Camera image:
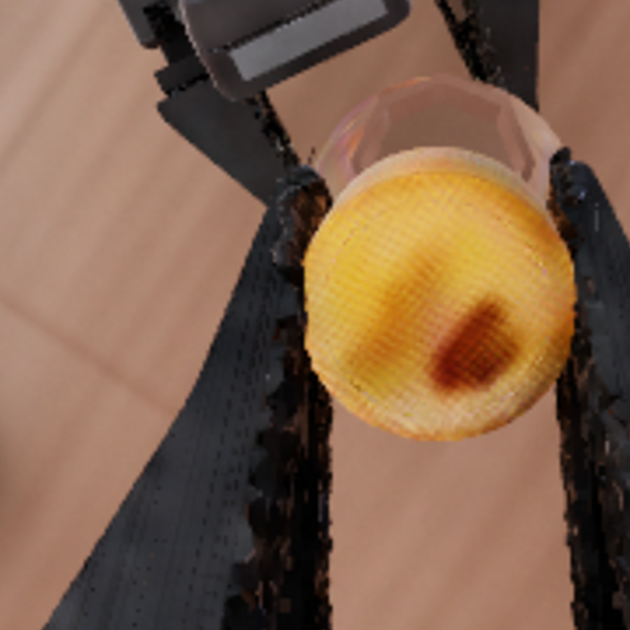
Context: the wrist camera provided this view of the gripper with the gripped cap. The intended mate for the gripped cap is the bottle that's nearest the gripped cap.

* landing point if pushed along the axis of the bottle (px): (438, 269)

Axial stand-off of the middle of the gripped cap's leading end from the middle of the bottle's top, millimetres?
Unclear when looking along the axis: roughly 1 to 15 mm. A look from the side would settle it.
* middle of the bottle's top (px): (442, 162)
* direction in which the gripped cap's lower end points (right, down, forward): [0.06, -0.22, 0.97]
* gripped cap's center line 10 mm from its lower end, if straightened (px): (437, 264)

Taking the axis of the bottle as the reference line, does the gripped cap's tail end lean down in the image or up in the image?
down

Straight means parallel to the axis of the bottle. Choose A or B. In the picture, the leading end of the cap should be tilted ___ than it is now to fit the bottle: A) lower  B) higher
A

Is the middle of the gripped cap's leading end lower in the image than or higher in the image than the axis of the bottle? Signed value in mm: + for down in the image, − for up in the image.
+15

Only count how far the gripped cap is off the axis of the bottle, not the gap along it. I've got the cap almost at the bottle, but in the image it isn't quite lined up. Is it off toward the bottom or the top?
bottom
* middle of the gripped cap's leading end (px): (438, 266)
